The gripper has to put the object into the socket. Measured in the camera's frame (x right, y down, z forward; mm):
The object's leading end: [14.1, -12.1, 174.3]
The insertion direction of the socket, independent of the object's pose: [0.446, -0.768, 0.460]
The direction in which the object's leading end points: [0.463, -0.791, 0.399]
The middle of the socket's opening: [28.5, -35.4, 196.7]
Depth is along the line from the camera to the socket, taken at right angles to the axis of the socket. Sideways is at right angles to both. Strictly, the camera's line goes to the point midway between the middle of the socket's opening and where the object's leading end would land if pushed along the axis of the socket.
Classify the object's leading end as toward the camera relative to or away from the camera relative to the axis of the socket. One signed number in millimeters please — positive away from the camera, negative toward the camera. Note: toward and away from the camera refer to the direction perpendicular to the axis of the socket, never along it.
-7

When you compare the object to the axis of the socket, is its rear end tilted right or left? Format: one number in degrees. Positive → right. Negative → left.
-0.3

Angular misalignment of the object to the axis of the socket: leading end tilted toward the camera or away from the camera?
Toward
